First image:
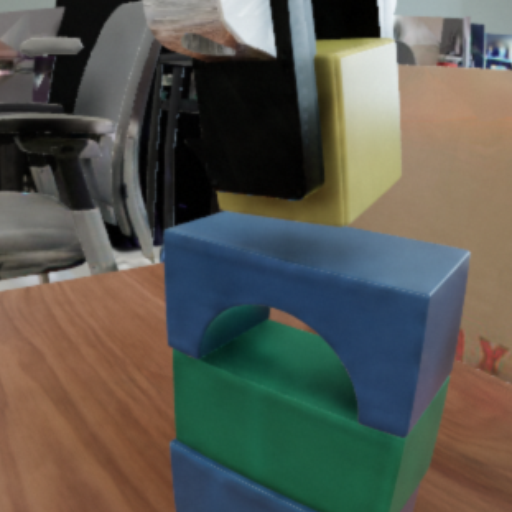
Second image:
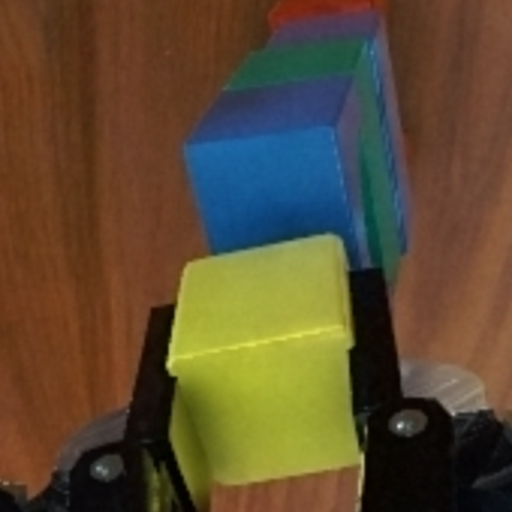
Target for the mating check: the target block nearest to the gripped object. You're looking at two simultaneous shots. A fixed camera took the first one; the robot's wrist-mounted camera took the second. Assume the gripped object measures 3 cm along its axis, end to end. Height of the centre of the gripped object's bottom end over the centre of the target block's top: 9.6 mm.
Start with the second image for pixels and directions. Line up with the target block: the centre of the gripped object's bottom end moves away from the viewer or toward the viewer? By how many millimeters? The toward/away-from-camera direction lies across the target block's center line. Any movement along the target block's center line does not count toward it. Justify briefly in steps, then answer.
The second image: leading end at [279, 309], target block at [289, 279]
The first image: leading end at [313, 194], target block at [313, 240]
Let g be the gap along the axis, d the offset away from the second image's camera, and s the offset to the right in the second image
s ≈ 0.1 mm
In the second image it looks 5.9 mm out along the axis: 0.55 g + 0.83 d = 5.9
In the first image it looks 9.3 mm out along the axis: 0.95 g + 0.25 d - 0.17 s = 9.3
Solving: g = 9.6 mm, d = 0.7 mm
Final answer: 0.7 mm toward
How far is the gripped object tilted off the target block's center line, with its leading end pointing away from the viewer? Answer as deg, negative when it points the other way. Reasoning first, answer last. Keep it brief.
If it were straight, the gripped object would be seen about 36° from end-on
It's seen about 34° from end-on
Its tail end leans 36 - 34 = 2° toward the viewer, so its leading end points away from the viewer
Final answer: 2
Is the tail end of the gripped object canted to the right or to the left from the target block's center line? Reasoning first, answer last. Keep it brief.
Leading end at [279, 309]
20 mm back along its center line: [278, 377]
If it were straight, that would be at [257, 376]
The difference has a component of 20.2 px to the right
At about 6.0 px/mm, that's 20.2 / 6.0 = 3.4 mm
Its tail end leans asin(3.4 / 20) = 10° that way, so its leading end points to the left
Final answer: Right
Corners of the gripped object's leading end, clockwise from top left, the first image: [215, 211], [289, 167], [403, 177], [347, 231]
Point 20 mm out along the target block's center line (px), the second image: [269, 339]
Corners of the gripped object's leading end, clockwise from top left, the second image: [181, 260], [341, 227], [371, 355], [225, 382]
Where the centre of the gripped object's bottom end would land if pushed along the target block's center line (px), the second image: [288, 281]
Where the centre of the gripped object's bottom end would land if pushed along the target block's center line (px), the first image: [311, 239]
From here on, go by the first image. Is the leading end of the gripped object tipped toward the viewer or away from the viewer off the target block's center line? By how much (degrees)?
8 degrees away
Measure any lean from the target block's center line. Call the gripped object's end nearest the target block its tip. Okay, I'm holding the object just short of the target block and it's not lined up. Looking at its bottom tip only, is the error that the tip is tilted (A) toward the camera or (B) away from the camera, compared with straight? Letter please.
B
